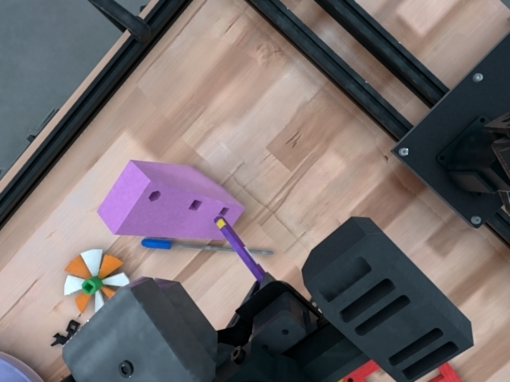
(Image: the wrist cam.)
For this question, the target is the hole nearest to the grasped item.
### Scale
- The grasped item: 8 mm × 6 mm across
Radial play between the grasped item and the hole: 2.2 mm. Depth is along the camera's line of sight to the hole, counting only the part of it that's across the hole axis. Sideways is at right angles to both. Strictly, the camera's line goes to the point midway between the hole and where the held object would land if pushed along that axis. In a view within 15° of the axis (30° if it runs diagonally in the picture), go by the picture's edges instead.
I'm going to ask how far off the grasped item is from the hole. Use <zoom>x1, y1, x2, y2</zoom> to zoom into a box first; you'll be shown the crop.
<zoom>180, 170, 280, 270</zoom>
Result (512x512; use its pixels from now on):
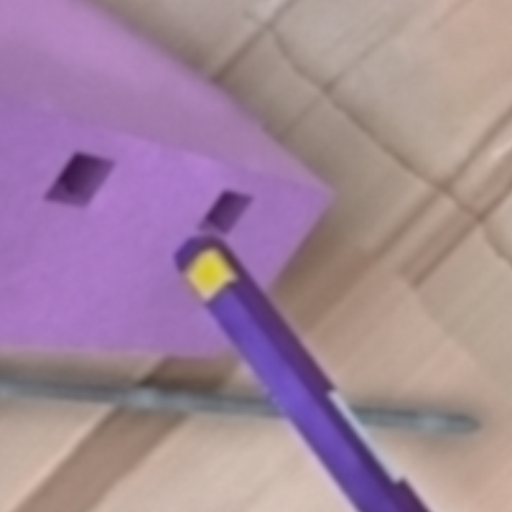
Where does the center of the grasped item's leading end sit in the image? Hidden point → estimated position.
[192, 243]
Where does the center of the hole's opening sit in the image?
[80, 180]
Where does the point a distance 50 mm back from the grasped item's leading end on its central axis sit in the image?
[379, 491]
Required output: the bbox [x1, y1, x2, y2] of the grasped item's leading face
[168, 229, 215, 256]
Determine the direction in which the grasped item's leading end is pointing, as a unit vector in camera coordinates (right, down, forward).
[-0.61, -0.73, 0.31]
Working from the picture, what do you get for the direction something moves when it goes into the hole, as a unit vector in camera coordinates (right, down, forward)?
[-0.70, -0.56, 0.45]
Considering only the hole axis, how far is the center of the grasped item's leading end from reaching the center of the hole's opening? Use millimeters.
26.7 mm
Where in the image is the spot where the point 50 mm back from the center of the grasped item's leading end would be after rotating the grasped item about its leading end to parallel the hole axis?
[407, 447]
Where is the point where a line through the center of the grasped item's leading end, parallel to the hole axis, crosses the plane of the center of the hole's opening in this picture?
[93, 149]
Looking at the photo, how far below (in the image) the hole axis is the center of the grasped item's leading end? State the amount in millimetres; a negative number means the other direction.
-5.2
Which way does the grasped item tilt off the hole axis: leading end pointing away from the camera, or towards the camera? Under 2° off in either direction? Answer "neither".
towards
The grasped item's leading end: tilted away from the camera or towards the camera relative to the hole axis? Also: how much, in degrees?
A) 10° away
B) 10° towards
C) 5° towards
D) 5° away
B
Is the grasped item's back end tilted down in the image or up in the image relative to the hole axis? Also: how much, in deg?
down, 9°
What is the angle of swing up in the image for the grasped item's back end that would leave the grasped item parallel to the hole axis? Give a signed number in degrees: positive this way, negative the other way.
9
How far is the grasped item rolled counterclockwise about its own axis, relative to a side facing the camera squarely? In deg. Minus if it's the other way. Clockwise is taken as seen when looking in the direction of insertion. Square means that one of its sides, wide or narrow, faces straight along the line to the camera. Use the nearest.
30
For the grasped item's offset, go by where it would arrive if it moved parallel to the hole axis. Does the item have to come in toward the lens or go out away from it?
out
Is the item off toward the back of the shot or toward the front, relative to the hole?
Toward the front
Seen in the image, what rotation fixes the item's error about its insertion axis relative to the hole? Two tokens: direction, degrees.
clockwise 9
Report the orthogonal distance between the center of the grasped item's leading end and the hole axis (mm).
6.5 mm
